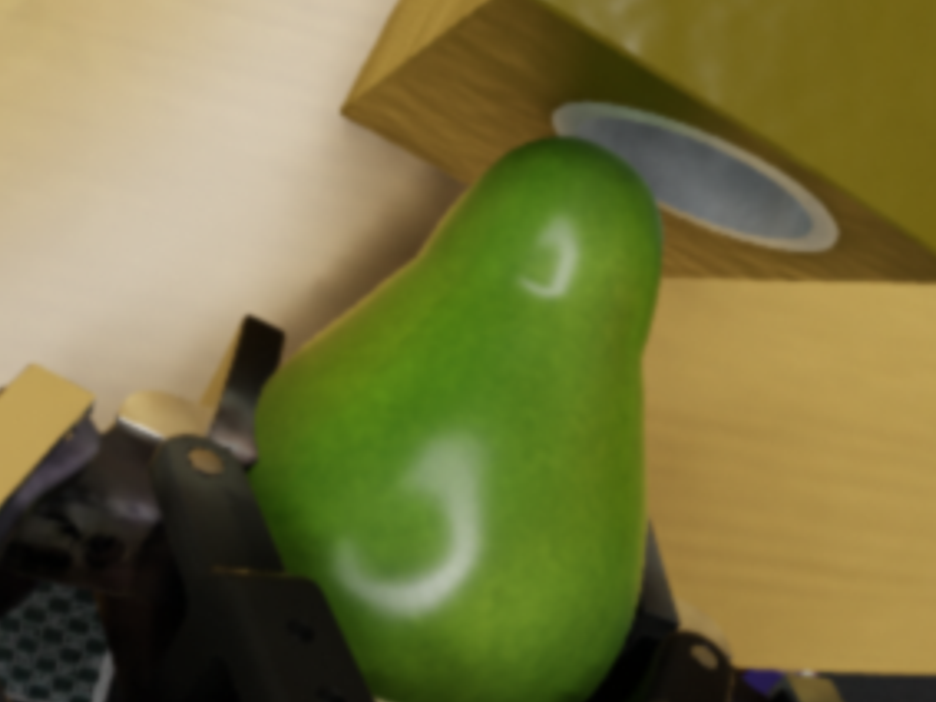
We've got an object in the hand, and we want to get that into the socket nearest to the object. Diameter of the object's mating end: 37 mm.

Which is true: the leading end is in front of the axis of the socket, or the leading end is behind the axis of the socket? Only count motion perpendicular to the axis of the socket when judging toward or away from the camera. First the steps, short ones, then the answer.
Leading end at (599, 152), socket at (693, 181)
Gap along the axis ≈ 0.4 mm
Pushed straight in, it lands at (600, 149)
Its miss has a component of 9.2 px away from the viewer
Scale that way ≈ 1.77 px/mm
Offset = 9.2 / 1.77 = 5.2 mm
Answer: Behind
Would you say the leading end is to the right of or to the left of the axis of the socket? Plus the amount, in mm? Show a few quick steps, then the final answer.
Leading end at (599, 152), socket at (693, 181)
Gap along the axis ≈ 0.4 mm
Pushed straight in, it lands at (600, 149)
Its miss has a component of 97.5 px to the left
Scale that way ≈ 6.48 px/mm
Offset = 97.5 / 6.48 = 15.0 mm
Answer: Left, 15.0 mm
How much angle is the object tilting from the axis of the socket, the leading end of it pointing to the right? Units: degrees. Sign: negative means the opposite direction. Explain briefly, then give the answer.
Leading end at (599, 152)
50 mm back along its center line: (464, 447)
If it were straight, that would be at (459, 444)
The difference has a component of 5.9 px to the right
At about 6.67 px/mm, that's 5.9 / 6.67 = 0.9 mm
Its rear end leans asin(0.9 / 50) = 1° that way, so its leading end points to the left
Answer: -1
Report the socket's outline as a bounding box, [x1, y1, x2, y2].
[577, 117, 811, 239]
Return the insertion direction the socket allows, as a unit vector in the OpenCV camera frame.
[0.44, -0.88, 0.18]
